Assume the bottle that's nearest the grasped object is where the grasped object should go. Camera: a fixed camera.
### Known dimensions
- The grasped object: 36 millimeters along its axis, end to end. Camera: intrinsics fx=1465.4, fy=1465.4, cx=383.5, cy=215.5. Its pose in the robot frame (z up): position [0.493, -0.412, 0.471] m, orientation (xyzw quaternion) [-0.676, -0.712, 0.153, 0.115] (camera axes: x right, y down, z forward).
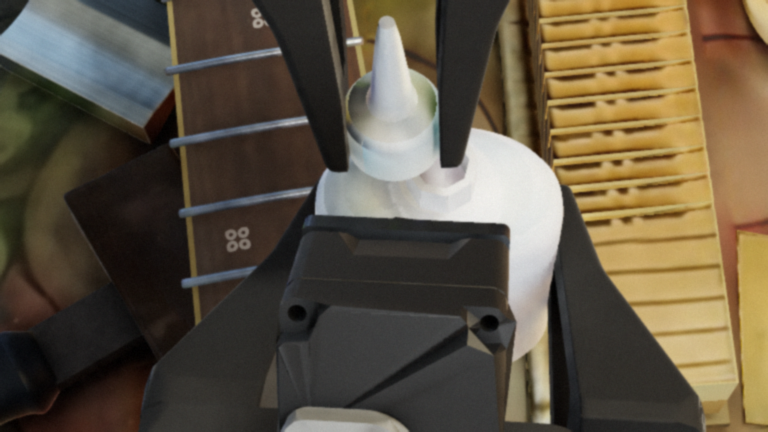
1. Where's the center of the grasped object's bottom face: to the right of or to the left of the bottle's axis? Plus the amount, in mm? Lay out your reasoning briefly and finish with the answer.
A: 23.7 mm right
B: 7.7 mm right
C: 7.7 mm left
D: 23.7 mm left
Bottom at (394, 138), bottle at (441, 163)
Gap along the axis ≈ 4.0 mm
Pushed straight on, it lands at (395, 148)
Its miss has a component of 45.2 px left
Scale that way ≈ 5.84 px/mm
Offset = 45.2 / 5.84 = 7.7 mm
Final answer: C
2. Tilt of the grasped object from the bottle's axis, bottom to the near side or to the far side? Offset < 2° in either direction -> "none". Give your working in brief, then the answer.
If it were straight, the grasped object would be seen about 25° from end-on
It's seen about 29° from end-on
Its tail end leans 29 - 25 = 4° to the far side, so its bottom points to the near side
Final answer: Near side
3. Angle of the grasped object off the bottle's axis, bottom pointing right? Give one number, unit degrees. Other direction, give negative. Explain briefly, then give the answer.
Bottom at (394, 138)
30 mm back along its center line: (388, 42)
If it were straight, that would be at (387, 53)
The difference has a component of 1.4 px right
At about 6.64 px/mm, that's 1.4 / 6.64 = 0.2 mm
Its tail end leans asin(0.2 / 30) = 0° that way
Final answer: 0
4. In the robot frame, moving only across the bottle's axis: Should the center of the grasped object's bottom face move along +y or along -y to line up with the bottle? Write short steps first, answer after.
Move right ≈ 7.7 mm, along [-0.10, 1.00, 0.00]
Move to the far side ≈ -3.3 mm, along [-1.00, -0.10, 0.00]
y: 7.7 × 1.0 + -3.3 × -0.1 = 8.0 mm
Final answer: +y
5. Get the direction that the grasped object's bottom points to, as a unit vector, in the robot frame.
[0.07, 0.00, -1.00]
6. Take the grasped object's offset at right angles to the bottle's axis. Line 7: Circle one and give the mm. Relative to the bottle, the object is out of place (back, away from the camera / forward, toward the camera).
Back, away from the camera, 3.3 mm
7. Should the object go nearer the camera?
Yes
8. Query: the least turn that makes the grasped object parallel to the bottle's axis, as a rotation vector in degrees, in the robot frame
[0, 4, 0]
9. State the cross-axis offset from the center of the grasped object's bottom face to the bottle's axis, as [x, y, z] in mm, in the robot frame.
[2.5, 8.0, 0.0]
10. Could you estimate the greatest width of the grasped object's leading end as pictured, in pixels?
97 px
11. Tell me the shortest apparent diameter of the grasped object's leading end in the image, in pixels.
84 px
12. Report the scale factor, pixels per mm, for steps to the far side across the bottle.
5.4
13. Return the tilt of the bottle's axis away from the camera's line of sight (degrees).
24°
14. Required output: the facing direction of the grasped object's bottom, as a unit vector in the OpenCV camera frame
[0.04, 0.43, 0.90]
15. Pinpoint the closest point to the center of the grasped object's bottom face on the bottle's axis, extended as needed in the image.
(441, 153)
